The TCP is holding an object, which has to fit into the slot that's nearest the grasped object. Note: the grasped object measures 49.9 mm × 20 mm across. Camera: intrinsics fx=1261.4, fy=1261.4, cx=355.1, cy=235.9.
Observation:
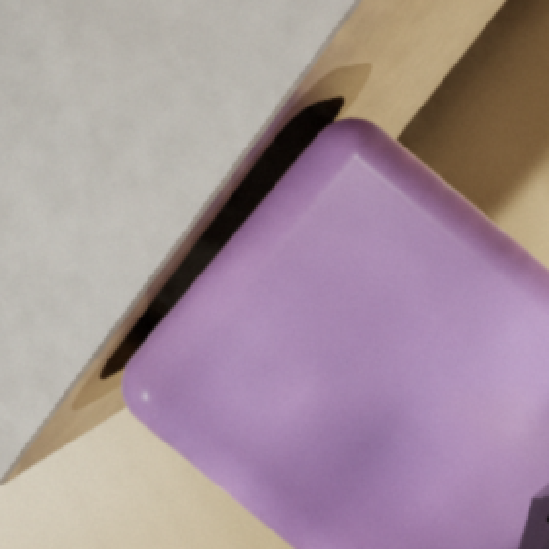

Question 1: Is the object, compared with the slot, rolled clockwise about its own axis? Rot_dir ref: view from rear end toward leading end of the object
Yes

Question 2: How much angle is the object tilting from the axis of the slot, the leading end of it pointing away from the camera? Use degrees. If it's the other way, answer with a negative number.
-10

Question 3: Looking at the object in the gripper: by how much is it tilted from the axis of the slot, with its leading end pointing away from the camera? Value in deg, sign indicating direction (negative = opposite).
-10

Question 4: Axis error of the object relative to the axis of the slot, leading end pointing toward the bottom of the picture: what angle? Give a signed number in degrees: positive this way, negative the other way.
+3

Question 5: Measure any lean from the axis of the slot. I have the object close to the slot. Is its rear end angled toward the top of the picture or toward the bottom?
Top

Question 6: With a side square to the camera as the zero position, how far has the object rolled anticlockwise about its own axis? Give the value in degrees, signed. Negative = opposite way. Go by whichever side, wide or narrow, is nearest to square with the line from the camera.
+2

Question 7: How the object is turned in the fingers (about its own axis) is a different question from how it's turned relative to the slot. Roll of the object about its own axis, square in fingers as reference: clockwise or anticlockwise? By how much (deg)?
13° clockwise

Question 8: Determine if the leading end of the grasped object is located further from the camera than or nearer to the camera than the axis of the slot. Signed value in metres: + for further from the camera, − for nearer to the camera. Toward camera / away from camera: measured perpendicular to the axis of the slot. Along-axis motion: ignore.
-0.009

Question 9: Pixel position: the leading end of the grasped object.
(227,244)

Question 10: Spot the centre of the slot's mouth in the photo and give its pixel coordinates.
(221,240)

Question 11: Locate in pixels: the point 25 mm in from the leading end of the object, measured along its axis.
(369,362)

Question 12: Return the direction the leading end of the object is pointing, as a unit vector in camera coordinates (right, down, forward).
[-0.77, -0.64, -0.04]

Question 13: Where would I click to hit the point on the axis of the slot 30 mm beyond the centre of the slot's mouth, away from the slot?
(378,383)

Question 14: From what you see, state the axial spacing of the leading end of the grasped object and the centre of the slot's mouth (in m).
0.003

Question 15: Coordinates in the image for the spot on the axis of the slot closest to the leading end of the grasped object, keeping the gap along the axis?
(235,253)

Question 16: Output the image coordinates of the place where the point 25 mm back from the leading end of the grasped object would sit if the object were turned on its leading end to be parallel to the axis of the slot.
(365,369)

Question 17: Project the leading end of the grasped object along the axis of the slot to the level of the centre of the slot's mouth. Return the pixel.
(212,230)
